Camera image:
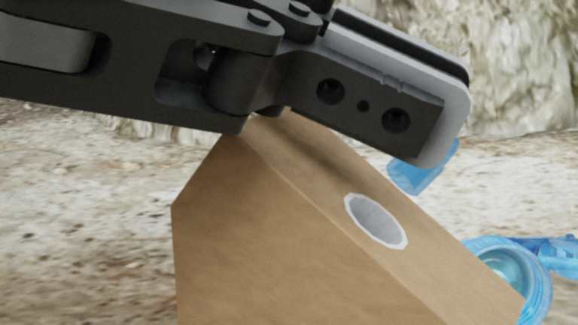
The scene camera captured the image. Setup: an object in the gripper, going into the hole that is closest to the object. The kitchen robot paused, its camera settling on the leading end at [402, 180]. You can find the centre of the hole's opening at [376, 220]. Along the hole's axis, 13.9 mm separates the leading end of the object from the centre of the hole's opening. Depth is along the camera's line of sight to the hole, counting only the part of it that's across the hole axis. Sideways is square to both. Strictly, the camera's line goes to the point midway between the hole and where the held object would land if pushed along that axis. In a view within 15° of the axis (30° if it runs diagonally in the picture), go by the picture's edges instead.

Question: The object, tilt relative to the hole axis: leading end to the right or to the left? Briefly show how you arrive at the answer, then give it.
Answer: Leading end at [402, 180]
10 mm back along its center line: [428, 153]
If it were straight, that would be at [426, 151]
The difference has a component of 3.1 px to the right
At about 4.06 px/mm, that's 3.1 / 4.06 = 0.8 mm
Its rear end leans asin(0.8 / 10) = 5° that way, so its leading end points to the left
Answer: Left
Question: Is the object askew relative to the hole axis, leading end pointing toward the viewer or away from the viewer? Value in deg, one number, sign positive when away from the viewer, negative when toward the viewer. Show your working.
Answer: If it were straight, the object would be seen about 70° from end-on
It's seen about 70° from end-on
Its rear end leans 70 - 70 = 0°
Answer: 0
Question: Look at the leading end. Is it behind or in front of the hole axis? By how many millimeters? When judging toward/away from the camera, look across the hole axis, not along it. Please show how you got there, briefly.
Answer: Leading end at [402, 180], hole at [376, 220]
Gap along the axis ≈ 13.9 mm
Pushed straight in, it lands at [369, 218]
Its miss has a component of 3.1 px toward the viewer
Scale that way ≈ 1.54 px/mm
Offset = 3.1 / 1.54 = 2.0 mm
Answer: In front, 2.0 mm
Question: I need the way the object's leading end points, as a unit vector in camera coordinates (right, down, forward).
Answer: [-0.61, 0.67, 0.41]
